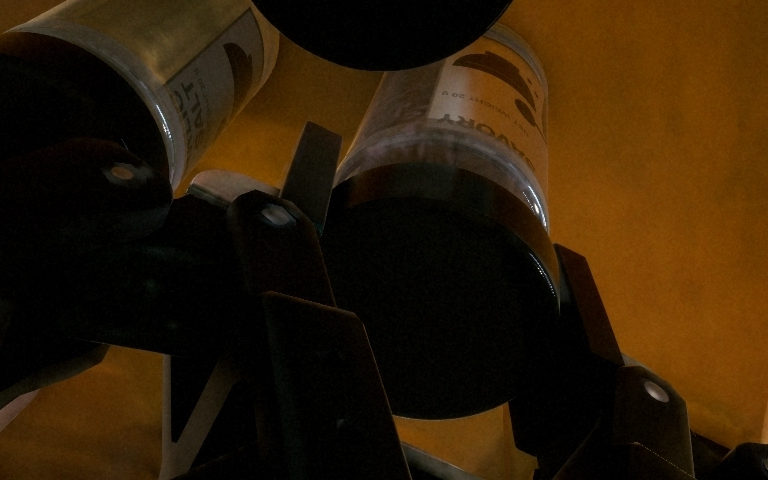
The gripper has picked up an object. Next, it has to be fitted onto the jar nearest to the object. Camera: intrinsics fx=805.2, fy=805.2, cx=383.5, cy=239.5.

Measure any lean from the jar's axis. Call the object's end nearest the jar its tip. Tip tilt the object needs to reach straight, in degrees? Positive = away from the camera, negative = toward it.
+1.8°
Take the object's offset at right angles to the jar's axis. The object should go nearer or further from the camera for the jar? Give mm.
Further, 1.9 mm.
